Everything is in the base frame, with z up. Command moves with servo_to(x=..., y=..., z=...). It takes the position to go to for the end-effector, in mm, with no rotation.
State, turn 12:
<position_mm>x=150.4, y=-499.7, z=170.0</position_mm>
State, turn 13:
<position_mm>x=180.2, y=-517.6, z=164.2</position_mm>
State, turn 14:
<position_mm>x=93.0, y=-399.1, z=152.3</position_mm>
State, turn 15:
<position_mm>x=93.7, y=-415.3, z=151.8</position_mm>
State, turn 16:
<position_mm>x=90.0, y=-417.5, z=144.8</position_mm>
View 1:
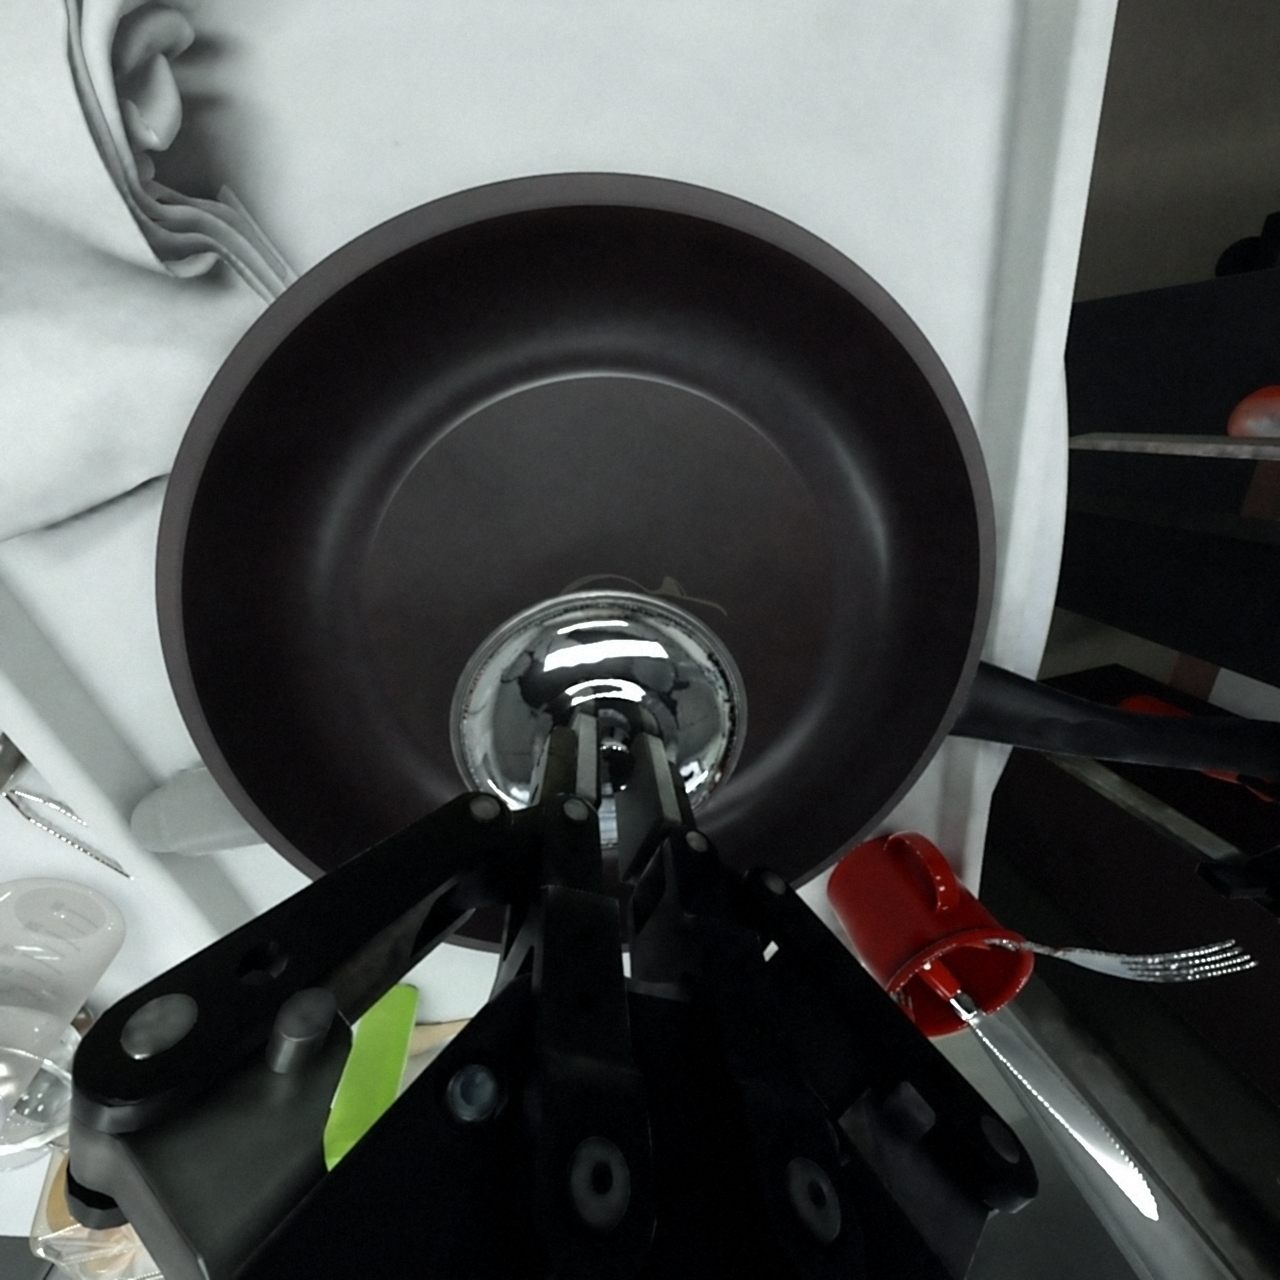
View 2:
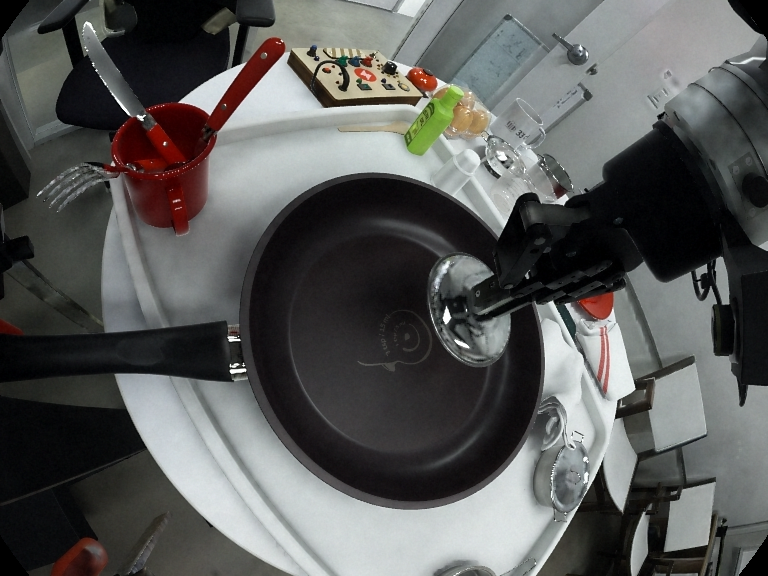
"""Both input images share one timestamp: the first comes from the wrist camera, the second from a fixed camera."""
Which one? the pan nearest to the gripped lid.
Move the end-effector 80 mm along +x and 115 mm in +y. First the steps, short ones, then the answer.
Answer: Now at x=90.0, y=-417.5, z=144.8
Move by x=80.0, y=115.0, z=0.0
x: 90.0 + 80.0 = 170.0
y: -417.5 + 115.0 = -302.5
z: 144.8 + 0.0 = 144.8
Final answer: servo_to(x=170.0, y=-302.5, z=144.8)

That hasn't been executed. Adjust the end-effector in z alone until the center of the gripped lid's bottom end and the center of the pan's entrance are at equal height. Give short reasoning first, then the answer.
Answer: Now at x=90.0, y=-417.5, z=144.8
Move by x=0.0, y=0.0, z=-34.8
x: 90.0 + 0.0 = 90.0
y: -417.5 + 0.0 = -417.5
z: 144.8 - 34.8 = 110.0
Final answer: servo_to(x=90.0, y=-417.5, z=110.0)

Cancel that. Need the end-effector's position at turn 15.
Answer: x=93.7, y=-415.3, z=151.8
